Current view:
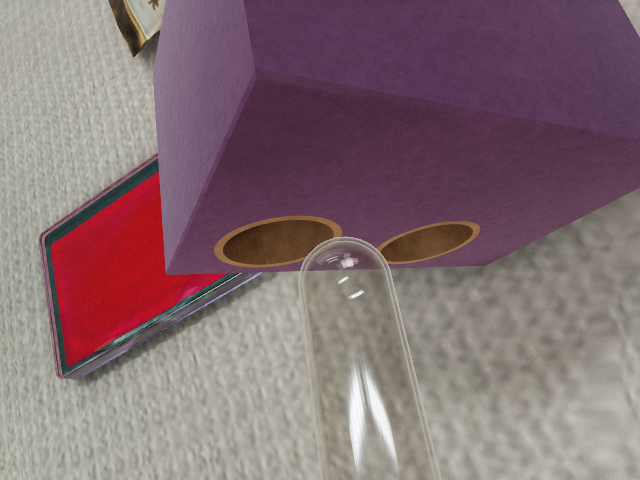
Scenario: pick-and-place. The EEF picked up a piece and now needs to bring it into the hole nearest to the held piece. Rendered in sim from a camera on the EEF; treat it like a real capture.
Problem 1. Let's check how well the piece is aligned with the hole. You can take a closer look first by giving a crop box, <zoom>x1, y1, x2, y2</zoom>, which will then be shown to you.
<zoom>160, 150, 490, 480</zoom>
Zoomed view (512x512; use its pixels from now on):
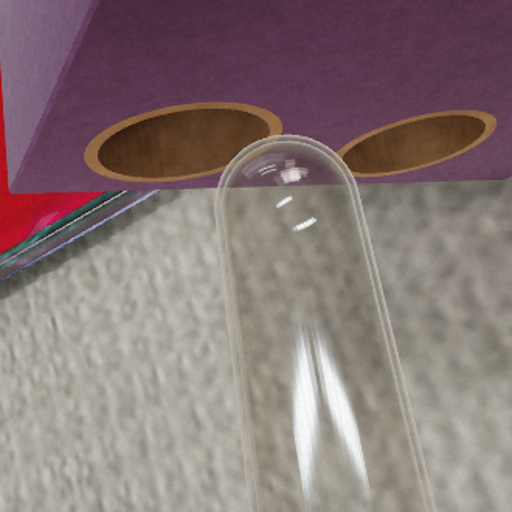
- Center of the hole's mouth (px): [185, 146]
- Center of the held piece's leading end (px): [276, 146]
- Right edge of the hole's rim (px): [270, 130]
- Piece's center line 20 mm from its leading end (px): [299, 276]
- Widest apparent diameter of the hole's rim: 174 px
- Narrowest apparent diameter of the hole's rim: 64 px
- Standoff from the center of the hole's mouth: 3 mm
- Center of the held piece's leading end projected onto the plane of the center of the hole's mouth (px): [272, 129]
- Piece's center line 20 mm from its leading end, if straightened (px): [305, 283]
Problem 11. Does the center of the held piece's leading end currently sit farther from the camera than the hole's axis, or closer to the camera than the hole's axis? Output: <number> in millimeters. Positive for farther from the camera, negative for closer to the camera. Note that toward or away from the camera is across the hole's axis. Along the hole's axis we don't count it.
0
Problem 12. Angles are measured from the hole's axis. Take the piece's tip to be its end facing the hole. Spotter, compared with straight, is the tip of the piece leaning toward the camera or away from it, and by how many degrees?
Away from the camera, 11°
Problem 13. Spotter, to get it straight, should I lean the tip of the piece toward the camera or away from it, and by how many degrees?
Toward the camera, 11°
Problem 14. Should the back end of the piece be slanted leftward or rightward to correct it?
It should be slanted rightward.
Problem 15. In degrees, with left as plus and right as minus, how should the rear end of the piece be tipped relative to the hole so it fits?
-2°
